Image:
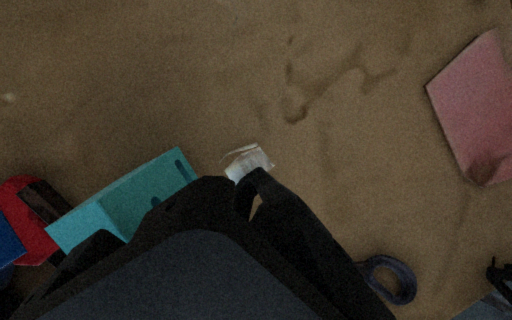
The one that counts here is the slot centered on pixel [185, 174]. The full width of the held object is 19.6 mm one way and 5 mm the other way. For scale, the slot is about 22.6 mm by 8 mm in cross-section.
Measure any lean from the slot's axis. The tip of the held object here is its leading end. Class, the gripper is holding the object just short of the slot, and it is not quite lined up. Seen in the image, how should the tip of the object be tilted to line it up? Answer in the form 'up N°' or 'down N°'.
up 5°

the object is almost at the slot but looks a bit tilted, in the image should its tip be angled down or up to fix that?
its tip should be angled up.

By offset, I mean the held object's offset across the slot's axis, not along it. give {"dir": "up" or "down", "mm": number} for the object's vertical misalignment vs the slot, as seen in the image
{"dir": "down", "mm": 15}

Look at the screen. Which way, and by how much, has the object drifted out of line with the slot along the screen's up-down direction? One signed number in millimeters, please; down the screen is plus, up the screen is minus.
+15 mm

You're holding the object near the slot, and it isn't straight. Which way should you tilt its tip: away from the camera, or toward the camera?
away

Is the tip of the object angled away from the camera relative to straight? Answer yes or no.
no

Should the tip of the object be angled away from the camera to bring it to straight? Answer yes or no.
yes

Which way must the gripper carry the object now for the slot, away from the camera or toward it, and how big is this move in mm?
Away from the camera, 9 mm.

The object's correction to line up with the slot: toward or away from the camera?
Away
